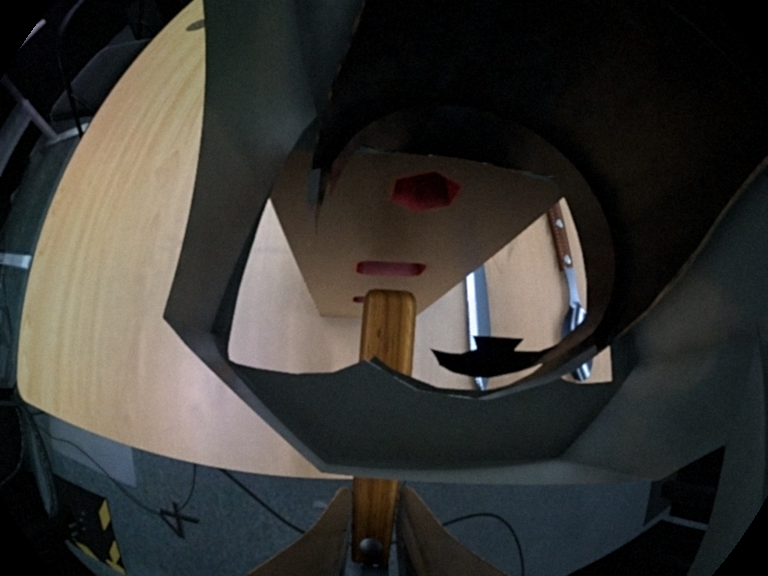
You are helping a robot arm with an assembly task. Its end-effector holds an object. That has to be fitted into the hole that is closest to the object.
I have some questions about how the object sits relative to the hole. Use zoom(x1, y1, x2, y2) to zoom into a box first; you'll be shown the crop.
zoom(330, 230, 490, 390)
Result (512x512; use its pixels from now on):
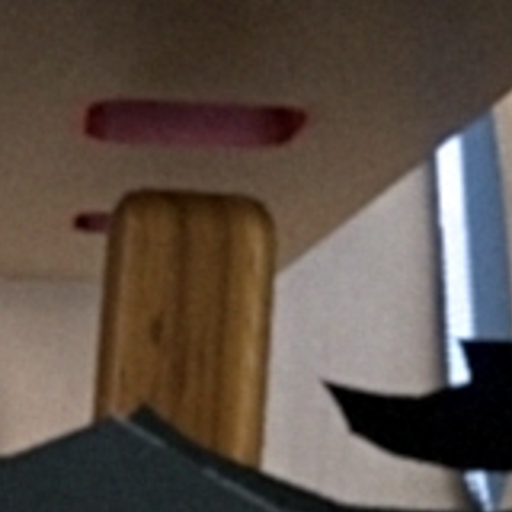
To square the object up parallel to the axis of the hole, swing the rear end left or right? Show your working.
Leading end at (194, 193)
20 mm back along its center line: (181, 378)
If it were straight, that would be at (195, 379)
The difference has a component of 13.6 px left
At about 9.65 px/mm, that's 13.6 / 9.65 = 1.4 mm
Its rear end leans asin(1.4 / 20) = 4° that way, so its leading end points right
Answer: Right
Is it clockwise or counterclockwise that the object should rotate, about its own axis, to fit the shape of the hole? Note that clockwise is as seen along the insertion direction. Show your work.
Across its leading end, its midline runs from (123, 188) to (266, 198)
Matched to the hole, that would run from (123, 185) to (264, 201)
So it's rolled about 7° counterclockwise
Answer: Clockwise
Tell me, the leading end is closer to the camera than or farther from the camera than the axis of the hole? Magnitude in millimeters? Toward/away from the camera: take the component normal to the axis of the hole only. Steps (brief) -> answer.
Leading end at (194, 193), hole at (194, 125)
Gap along the axis ≈ 6.1 mm
Pushed straight in, it lands at (194, 139)
Its miss has a component of 14.3 px farther from the camera
Scale that way ≈ 2.96 px/mm
Offset = 14.3 / 2.96 = 4.8 mm
Answer: Farther, 4.8 mm
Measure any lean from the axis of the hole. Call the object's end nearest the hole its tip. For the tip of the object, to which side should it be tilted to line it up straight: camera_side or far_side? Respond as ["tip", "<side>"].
["tip", "camera_side"]
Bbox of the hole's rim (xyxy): [81, 96, 318, 150]
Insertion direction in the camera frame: [0.00, -0.96, 0.27]
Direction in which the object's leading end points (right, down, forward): [0.07, -0.95, 0.30]
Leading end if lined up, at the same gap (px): (194, 181)
